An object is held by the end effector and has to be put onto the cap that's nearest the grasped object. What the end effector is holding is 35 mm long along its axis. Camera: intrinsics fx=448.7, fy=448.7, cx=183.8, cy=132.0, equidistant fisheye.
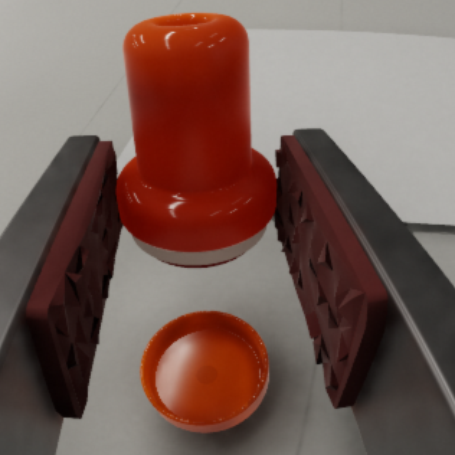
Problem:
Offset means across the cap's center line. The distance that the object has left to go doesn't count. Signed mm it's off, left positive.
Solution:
-6 mm
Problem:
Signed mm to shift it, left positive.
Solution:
6 mm
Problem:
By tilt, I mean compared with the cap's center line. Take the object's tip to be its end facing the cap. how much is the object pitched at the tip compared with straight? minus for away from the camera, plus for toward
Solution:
+12°
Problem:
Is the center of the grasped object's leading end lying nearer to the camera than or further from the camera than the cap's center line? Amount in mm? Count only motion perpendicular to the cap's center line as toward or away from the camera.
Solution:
Further, 14 mm
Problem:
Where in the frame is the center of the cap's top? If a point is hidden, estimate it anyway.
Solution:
(203, 364)
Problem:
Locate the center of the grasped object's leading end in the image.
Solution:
(199, 229)
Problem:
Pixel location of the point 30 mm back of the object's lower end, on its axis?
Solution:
(186, 56)
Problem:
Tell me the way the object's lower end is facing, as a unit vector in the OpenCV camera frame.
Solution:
[0.07, 0.91, 0.41]
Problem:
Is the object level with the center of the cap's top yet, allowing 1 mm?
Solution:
No
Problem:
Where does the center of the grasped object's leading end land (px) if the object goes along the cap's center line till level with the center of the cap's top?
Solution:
(215, 301)
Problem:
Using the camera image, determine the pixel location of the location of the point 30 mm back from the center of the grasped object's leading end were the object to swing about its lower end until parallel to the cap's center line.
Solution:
(165, 78)
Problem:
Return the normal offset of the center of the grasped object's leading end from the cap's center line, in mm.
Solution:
15 mm
